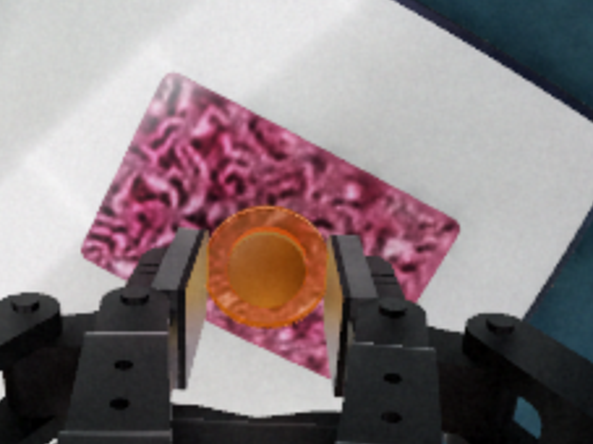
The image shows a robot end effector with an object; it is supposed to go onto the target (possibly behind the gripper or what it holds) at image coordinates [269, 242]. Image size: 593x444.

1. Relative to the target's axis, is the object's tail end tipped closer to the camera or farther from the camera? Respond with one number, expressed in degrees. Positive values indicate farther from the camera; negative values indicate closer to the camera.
-1
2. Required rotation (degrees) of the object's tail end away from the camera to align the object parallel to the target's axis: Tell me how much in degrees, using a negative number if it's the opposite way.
1
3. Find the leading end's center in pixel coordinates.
[266, 264]
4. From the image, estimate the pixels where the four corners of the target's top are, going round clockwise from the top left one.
[167, 66], [465, 224], [357, 392], [76, 255]
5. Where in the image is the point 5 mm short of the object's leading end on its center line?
[266, 271]
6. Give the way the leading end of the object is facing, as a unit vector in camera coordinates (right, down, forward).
[0.03, -0.17, 0.98]
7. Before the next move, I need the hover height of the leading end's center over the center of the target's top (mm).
17.2
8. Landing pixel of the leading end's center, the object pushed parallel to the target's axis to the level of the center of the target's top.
[267, 240]
